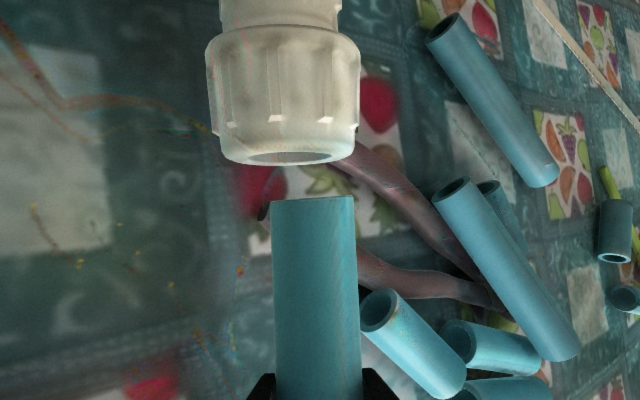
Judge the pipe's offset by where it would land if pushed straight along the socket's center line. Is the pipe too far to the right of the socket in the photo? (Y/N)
Y

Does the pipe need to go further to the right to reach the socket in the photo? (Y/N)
N

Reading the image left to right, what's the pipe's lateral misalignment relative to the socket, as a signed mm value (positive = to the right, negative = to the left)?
+5.3 mm

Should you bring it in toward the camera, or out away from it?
Out away from it

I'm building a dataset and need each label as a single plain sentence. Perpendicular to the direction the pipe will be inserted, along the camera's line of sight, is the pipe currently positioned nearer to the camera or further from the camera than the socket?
It is positioned nearer to the camera.

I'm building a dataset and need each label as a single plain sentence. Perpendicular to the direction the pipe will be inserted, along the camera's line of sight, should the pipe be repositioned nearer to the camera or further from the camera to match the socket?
It should be repositioned further from the camera.
